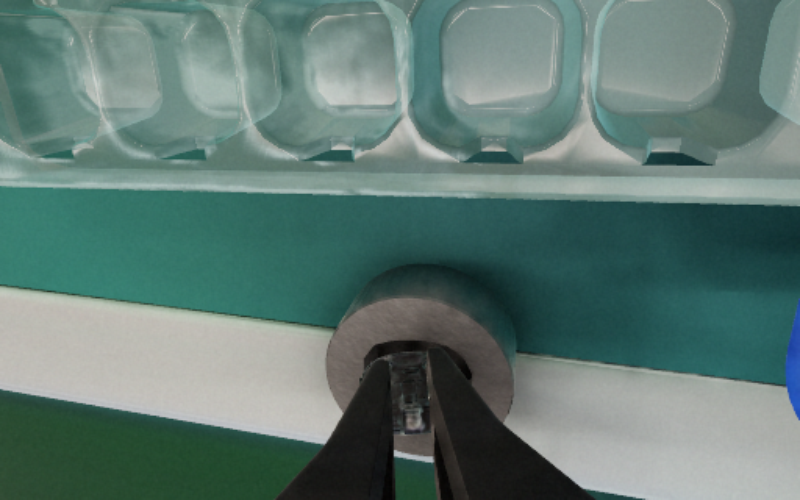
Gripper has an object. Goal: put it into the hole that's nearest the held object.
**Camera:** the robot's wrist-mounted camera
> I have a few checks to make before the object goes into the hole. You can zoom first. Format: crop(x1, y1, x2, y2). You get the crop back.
crop(320, 270, 550, 500)
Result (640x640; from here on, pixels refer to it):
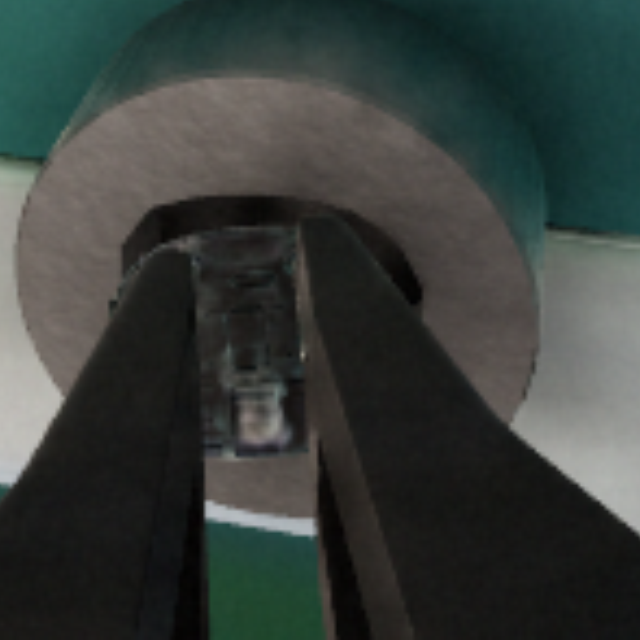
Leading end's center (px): [253, 342]
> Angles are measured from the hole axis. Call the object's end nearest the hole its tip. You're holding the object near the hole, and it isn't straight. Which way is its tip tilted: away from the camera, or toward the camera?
away
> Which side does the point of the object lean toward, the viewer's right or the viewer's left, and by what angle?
The viewer's left, 11°
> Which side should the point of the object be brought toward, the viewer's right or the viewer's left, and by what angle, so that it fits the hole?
The viewer's right, 11°
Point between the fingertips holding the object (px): [247, 301]
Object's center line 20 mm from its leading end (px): [262, 483]
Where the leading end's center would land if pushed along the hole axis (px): [262, 312]
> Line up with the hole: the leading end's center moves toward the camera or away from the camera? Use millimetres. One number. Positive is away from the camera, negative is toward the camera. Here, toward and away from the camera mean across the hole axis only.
-0.3
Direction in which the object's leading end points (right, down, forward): [-0.02, -0.25, 0.97]
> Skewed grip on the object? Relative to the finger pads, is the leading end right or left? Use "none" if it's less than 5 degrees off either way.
none
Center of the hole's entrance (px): [267, 311]
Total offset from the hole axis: 0.5 mm
